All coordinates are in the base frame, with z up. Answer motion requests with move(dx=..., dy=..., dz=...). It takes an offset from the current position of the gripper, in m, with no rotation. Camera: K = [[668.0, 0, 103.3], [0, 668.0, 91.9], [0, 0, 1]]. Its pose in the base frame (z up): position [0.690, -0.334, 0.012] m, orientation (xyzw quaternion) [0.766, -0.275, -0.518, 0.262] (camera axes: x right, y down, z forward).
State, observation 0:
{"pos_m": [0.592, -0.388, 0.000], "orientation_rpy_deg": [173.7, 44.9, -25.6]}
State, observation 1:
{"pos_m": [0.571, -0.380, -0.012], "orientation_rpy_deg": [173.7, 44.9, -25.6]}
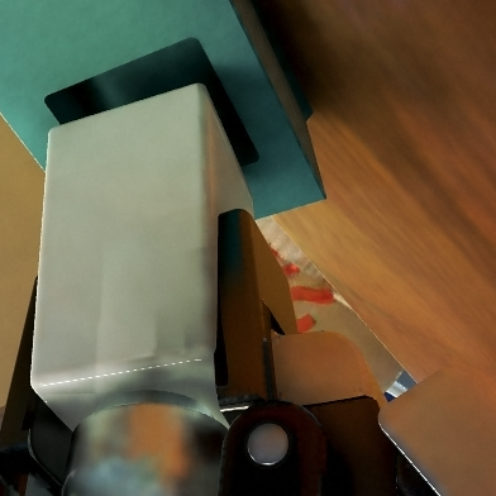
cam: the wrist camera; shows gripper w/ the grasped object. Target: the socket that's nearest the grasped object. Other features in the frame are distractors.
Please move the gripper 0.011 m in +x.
move(dx=0.011, dy=0.000, dz=0.000)

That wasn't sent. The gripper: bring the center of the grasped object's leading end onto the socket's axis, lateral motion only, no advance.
move(dx=0.003, dy=0.004, dz=-0.002)
